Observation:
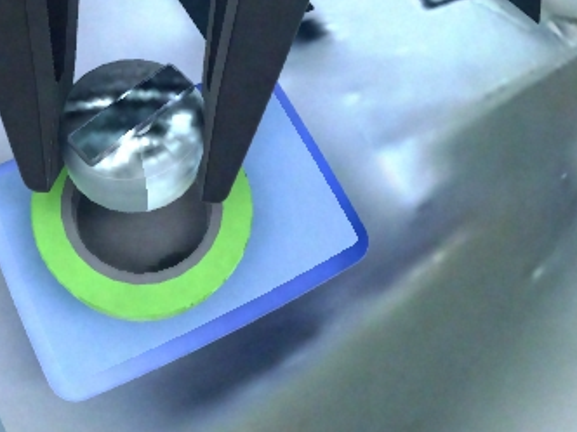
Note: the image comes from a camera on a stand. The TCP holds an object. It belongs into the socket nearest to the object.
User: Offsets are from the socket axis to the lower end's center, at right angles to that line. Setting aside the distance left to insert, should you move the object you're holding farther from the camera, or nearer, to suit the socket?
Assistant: Nearer
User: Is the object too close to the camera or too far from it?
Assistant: Too far
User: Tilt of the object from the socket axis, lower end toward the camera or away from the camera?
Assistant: Toward
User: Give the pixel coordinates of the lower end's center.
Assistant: (133, 147)
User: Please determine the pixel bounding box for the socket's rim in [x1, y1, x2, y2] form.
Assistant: [71, 138, 212, 273]
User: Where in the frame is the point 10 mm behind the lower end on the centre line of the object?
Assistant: (132, 117)
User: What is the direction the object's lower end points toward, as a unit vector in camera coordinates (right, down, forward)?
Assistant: [-0.06, 0.42, 0.90]
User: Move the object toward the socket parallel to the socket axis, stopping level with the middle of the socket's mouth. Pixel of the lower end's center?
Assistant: (134, 158)
